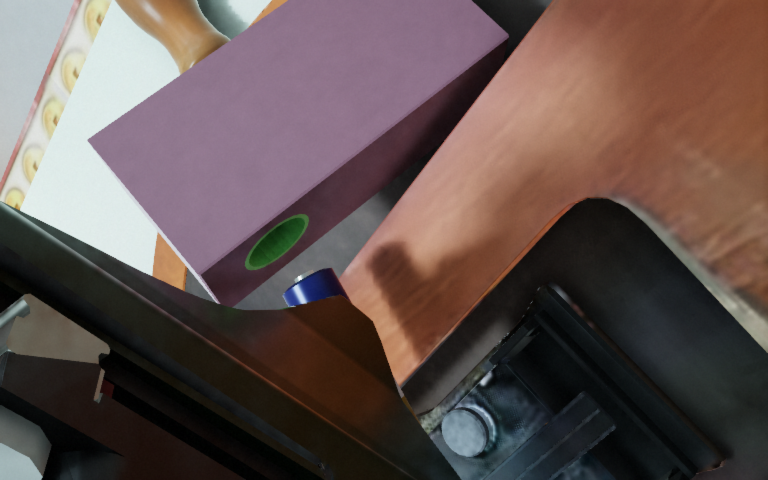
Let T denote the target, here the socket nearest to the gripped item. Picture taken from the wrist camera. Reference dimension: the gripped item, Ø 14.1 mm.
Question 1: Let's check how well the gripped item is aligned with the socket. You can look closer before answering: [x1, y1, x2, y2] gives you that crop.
[200, 160, 330, 290]
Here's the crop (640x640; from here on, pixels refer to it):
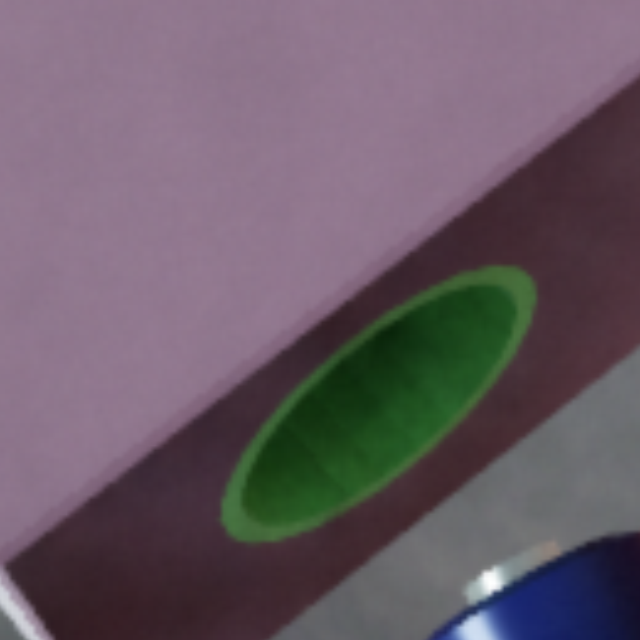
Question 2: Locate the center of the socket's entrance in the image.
(381, 406)
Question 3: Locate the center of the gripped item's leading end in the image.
(509, 566)
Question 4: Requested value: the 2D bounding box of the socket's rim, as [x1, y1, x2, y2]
[241, 284, 517, 526]
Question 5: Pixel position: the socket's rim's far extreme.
(418, 449)
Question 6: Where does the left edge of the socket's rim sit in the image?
(248, 520)
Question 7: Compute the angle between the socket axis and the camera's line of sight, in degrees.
70.0
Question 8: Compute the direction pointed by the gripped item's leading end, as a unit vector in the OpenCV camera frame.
[-0.50, -0.86, 0.09]
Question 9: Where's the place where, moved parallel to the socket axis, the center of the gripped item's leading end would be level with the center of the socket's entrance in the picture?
(413, 456)
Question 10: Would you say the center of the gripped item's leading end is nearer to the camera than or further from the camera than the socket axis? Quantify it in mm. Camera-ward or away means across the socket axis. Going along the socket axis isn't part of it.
8.8 mm further
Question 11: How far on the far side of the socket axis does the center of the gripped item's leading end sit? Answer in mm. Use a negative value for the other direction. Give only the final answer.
8.8
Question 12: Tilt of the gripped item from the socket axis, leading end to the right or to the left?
right
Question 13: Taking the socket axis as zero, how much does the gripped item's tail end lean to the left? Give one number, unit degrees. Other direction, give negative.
11.6
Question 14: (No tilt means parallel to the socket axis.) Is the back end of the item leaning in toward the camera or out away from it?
away
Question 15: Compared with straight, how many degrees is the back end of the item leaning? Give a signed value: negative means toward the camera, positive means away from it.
+10.9°
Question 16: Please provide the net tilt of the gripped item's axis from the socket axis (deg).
15.8
